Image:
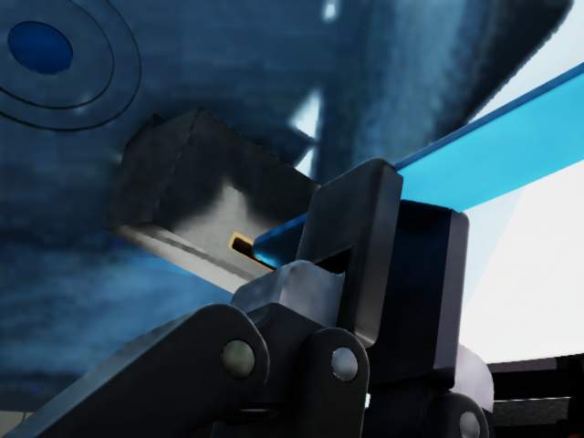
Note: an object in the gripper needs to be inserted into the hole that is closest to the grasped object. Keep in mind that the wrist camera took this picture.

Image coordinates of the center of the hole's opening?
x=258, y=253

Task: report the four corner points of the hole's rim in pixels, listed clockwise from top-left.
x=236, y=232, x=284, y=259, x=279, y=273, x=230, y=247

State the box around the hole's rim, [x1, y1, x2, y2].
[230, 232, 284, 273]

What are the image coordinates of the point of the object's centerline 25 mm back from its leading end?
x=327, y=231

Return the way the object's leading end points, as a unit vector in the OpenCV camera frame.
[-0.57, 0.31, 0.76]

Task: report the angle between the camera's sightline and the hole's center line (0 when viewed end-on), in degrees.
32°

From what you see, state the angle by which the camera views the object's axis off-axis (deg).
37°

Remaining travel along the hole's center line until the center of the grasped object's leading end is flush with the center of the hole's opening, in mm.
12.9 mm

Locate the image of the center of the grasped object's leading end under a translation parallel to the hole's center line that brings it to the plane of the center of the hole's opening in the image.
x=242, y=260

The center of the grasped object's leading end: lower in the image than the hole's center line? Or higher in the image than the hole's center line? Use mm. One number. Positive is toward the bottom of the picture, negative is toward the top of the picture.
1.7

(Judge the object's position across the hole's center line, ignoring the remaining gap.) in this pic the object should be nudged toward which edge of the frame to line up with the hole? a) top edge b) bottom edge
a

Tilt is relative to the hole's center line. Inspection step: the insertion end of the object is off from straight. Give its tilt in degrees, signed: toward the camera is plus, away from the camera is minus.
3°

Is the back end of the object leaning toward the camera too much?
No

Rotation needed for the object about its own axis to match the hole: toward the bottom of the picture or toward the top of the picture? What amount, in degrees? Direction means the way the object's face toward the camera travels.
down, 1°

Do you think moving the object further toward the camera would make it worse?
Yes

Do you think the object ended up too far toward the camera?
Yes

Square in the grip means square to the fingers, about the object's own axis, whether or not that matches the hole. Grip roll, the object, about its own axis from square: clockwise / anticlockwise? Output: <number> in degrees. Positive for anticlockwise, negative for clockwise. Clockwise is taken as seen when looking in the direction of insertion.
1

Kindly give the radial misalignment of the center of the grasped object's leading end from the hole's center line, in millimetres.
5.5 mm
